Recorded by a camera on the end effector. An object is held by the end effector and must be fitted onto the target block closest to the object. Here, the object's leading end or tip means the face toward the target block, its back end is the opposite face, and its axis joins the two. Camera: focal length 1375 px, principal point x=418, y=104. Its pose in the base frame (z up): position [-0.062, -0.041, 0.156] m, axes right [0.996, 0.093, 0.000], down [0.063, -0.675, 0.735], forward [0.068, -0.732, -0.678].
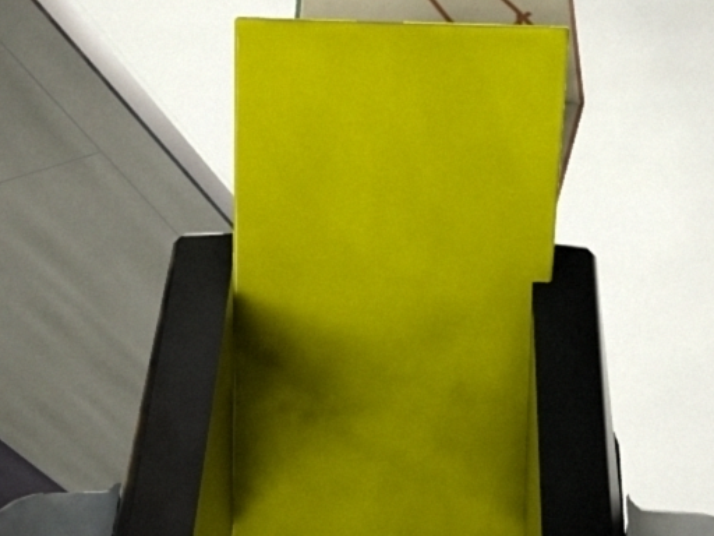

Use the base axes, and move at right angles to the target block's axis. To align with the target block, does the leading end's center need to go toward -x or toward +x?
+x
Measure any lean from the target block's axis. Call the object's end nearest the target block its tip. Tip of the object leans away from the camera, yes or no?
Yes
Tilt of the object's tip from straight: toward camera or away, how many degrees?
Away, 10°
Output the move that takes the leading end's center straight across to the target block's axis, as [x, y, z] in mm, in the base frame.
[3.4, -2.0, 0.0]
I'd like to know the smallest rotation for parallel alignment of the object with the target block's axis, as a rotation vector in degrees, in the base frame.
[10, 1, 0]
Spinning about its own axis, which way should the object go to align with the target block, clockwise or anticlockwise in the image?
It should go clockwise.
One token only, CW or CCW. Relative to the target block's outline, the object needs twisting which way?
CW
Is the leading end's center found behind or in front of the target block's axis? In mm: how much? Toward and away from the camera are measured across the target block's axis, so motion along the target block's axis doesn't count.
In front, 2.3 mm
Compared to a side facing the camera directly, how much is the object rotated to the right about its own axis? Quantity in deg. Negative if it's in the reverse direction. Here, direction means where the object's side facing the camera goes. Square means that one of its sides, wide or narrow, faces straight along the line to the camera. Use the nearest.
0
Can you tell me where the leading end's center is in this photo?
x=393, y=266
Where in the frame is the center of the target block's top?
x=424, y=185
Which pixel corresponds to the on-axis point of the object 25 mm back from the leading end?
x=386, y=465
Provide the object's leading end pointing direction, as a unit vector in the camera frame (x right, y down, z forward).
[0.01, -0.61, 0.79]
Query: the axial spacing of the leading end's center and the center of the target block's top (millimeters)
12.6 mm
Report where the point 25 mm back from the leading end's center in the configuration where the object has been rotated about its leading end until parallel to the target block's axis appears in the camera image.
x=390, y=492
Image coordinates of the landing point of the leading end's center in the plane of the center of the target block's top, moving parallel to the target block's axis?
x=395, y=171
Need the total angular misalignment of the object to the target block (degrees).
10°
